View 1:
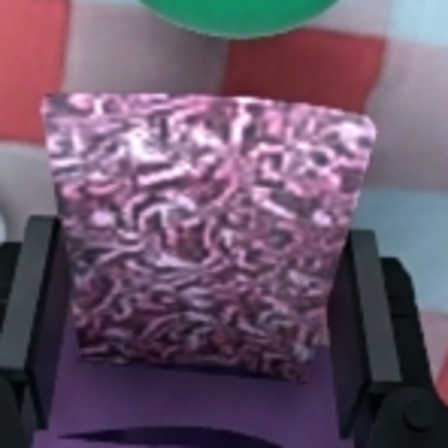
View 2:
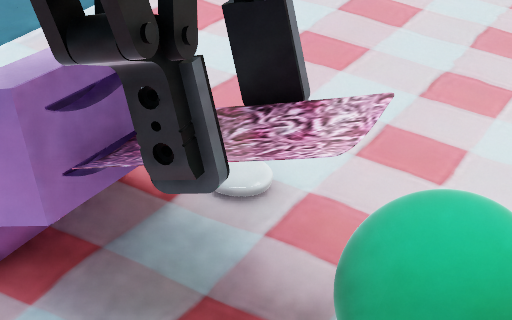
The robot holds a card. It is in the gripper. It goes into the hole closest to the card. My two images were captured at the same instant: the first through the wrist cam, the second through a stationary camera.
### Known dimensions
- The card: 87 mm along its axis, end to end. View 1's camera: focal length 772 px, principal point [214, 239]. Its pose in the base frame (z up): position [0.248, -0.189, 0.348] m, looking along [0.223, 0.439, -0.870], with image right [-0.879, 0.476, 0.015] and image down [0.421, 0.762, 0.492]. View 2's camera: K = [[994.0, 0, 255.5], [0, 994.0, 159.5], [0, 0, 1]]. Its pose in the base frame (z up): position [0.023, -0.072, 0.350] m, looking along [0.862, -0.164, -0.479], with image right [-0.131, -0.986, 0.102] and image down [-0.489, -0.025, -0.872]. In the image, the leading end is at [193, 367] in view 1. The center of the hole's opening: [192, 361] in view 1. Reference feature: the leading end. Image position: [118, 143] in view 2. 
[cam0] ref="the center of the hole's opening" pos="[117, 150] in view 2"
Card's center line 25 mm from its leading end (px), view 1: [197, 311]
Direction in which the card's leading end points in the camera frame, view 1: [-0.05, 0.64, 0.77]
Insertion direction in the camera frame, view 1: [-0.06, 0.64, 0.76]
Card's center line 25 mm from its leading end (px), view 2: [184, 139]
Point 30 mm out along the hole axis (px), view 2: [196, 146]
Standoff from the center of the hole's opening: 1 mm
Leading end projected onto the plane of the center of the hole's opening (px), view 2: [115, 143]
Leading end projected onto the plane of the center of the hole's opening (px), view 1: [193, 370]
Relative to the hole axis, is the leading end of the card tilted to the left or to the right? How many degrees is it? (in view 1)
1 degree right
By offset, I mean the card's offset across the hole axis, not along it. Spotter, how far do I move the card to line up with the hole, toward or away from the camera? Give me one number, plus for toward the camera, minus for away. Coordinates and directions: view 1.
-3 mm
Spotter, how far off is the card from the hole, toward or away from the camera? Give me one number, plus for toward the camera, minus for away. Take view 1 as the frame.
+3 mm
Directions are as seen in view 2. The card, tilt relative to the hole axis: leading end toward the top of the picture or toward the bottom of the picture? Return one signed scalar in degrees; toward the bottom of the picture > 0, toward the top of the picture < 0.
0
